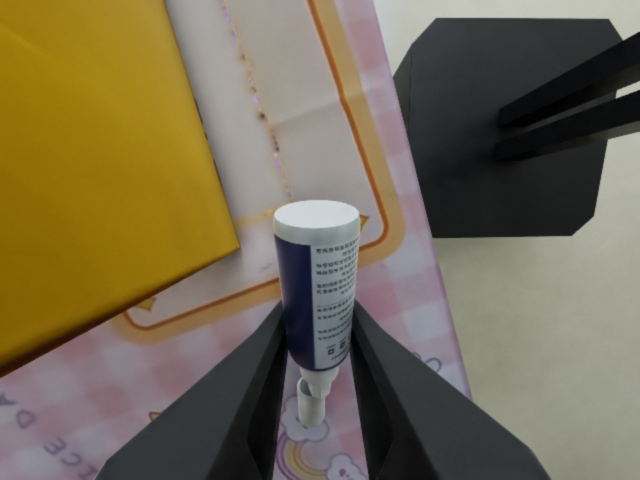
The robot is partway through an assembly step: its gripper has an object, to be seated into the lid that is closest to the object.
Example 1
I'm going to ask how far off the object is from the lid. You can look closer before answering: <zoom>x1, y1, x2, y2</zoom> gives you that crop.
<zoom>220, 290, 390, 460</zoom>
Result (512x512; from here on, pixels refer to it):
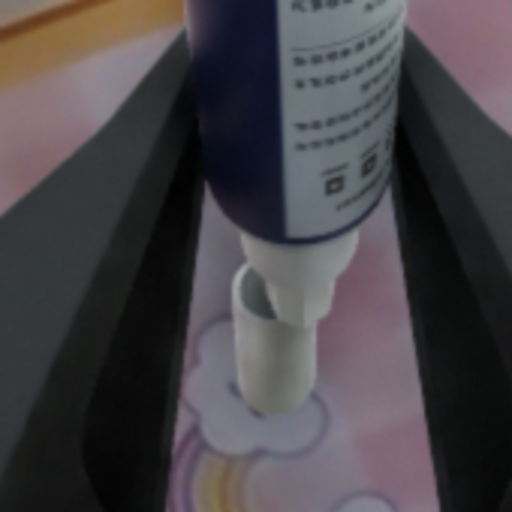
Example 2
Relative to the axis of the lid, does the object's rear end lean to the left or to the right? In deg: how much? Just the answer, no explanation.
0.7° left
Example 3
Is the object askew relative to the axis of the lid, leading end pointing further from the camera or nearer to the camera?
Further
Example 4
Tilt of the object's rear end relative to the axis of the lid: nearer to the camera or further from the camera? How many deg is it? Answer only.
18.8° nearer
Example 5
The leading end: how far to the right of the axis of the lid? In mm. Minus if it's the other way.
5
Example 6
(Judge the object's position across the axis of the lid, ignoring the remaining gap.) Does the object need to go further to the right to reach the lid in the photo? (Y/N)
N
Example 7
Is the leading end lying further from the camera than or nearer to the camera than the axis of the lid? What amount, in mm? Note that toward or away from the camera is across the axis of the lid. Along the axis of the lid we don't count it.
6 mm nearer
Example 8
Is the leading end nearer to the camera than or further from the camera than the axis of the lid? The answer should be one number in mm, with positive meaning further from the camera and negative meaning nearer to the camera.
-6
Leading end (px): (300, 289)
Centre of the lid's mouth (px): (275, 286)
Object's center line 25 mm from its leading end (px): (299, 214)
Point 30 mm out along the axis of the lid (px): (272, 158)
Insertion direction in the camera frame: [0.01, 0.99, 0.15]
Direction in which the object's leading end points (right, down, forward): [0.01, 0.89, 0.46]
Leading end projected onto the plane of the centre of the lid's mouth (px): (301, 310)
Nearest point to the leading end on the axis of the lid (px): (274, 265)
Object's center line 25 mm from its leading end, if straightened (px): (299, 177)
